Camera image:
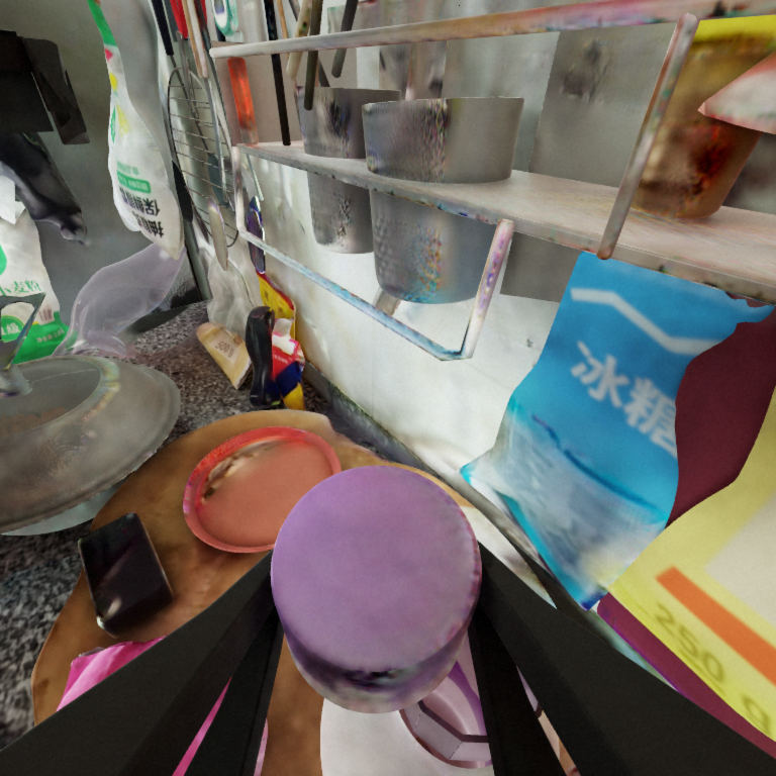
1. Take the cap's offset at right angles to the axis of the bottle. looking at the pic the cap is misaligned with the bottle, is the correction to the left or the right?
to the right

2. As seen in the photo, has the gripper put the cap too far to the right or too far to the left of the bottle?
It has put it too far to the left.

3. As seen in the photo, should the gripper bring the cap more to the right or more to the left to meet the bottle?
It should bring it more to the right.

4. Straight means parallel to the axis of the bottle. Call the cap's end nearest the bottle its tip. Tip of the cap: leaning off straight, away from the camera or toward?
Away
